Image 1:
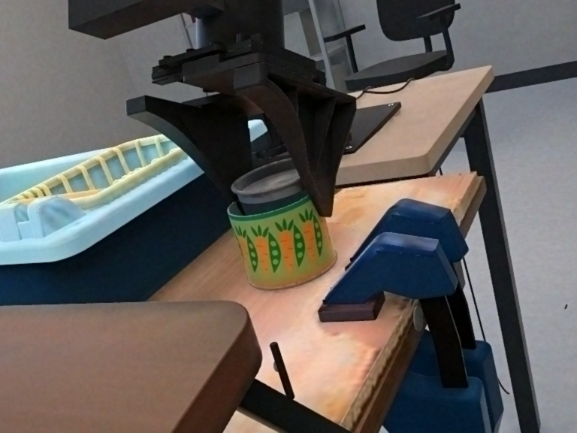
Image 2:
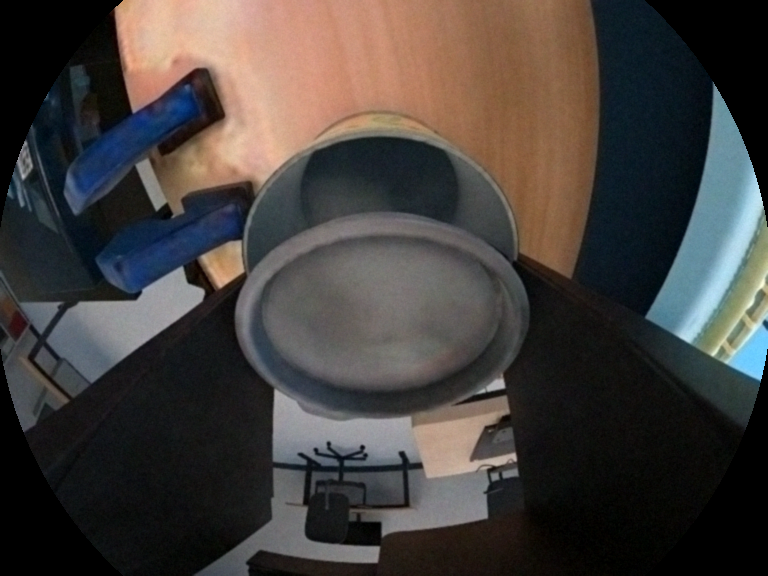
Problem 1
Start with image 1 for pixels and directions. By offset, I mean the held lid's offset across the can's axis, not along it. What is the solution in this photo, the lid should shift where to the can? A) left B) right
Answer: A
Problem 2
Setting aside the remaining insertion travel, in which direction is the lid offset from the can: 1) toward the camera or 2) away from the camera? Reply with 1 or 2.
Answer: 2
